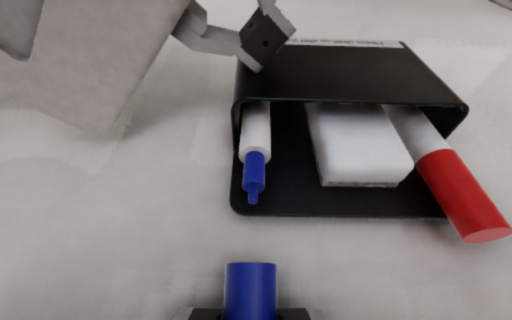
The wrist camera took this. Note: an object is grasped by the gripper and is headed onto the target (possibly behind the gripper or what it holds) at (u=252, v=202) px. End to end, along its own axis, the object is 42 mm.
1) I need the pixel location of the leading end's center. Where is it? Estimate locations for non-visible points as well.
(251, 264)
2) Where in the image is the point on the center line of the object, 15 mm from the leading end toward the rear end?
(250, 313)
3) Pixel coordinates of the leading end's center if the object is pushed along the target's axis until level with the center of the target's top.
(252, 200)
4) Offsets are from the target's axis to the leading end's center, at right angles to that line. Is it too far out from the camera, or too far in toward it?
Too far in toward the camera, 2.0 mm.
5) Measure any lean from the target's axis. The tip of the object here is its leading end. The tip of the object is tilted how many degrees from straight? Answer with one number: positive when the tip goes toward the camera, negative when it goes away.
+10°
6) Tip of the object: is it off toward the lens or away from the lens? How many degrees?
Toward the lens, 10°
